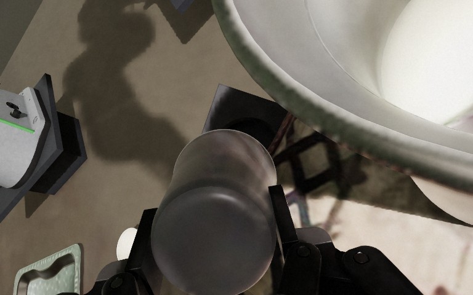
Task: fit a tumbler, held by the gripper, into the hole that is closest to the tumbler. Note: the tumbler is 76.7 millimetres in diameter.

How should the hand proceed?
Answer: Swing the tumbler's tail end 10° toward the top of the picture, pivoting on its leading end. Move the tumbler 16.3 mm to the right and 22.1 mm toward the top of the picture. Then slide it straight in.

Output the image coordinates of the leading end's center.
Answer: (224,180)

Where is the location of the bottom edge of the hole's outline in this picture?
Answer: (248,188)

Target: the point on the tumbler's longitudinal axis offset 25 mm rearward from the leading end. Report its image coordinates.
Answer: (223,189)

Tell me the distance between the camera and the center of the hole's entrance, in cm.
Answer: 34.7 cm

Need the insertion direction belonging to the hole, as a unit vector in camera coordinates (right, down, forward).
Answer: [0.04, 0.03, 1.00]

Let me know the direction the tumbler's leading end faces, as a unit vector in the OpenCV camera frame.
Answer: [0.01, -0.14, 0.99]

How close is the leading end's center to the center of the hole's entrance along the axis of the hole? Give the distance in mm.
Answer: Hard to tell from nearly end-on: probably 89 to 124 mm. A look from the side would settle it.

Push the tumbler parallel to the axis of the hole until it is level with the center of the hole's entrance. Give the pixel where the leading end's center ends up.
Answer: (233,173)
